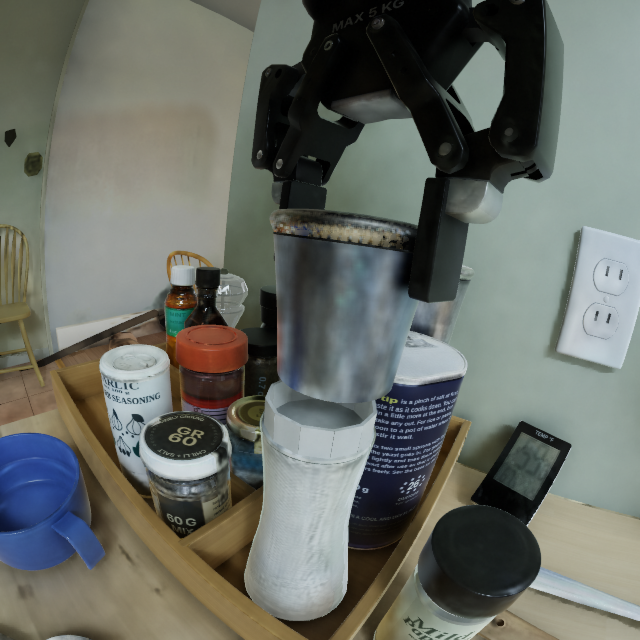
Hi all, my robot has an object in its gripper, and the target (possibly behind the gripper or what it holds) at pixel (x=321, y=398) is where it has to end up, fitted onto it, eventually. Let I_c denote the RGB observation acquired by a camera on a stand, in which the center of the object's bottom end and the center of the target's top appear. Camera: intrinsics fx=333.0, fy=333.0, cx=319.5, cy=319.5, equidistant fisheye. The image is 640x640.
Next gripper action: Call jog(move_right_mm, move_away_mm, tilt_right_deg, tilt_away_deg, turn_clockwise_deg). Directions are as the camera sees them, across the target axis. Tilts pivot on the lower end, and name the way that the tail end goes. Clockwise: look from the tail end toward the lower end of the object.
jog(-3.9, -11.3, 0, -1, 0)
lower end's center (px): (335,374)
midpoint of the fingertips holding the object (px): (350,293)
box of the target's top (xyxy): [266, 374, 376, 430]
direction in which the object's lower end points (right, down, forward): [-0.12, 0.96, 0.26]
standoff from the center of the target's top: 0.58 cm
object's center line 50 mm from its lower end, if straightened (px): (352,252)
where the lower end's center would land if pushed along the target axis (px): (333,386)
